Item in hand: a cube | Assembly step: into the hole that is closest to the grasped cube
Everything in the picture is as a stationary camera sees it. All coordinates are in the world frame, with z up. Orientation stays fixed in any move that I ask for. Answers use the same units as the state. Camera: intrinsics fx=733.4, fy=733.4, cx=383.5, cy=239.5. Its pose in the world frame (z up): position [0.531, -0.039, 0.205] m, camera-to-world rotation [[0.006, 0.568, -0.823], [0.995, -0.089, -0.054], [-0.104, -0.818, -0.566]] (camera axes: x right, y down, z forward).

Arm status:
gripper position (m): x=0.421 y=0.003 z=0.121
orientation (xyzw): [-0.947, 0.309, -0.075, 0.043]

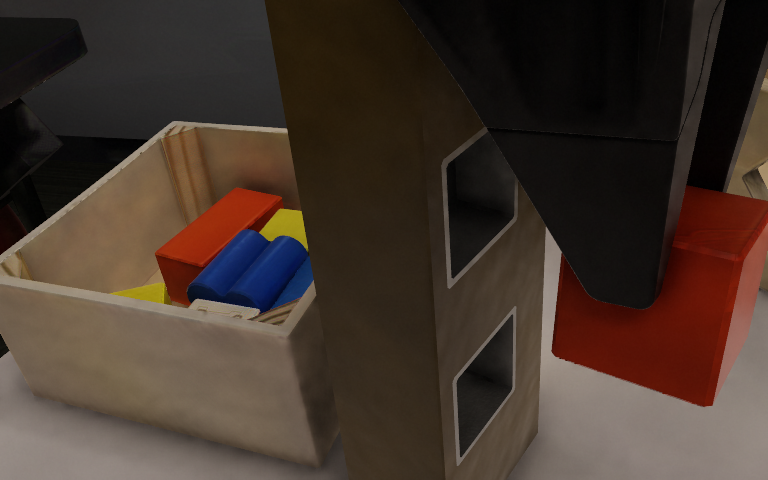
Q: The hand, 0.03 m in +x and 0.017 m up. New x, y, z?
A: x=0.451 y=0.003 z=0.138
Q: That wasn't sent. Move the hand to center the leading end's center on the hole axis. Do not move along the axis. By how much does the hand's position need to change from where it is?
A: x=-0.014 y=0.010 z=-0.003
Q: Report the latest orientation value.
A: [-0.947, 0.309, -0.075, 0.043]
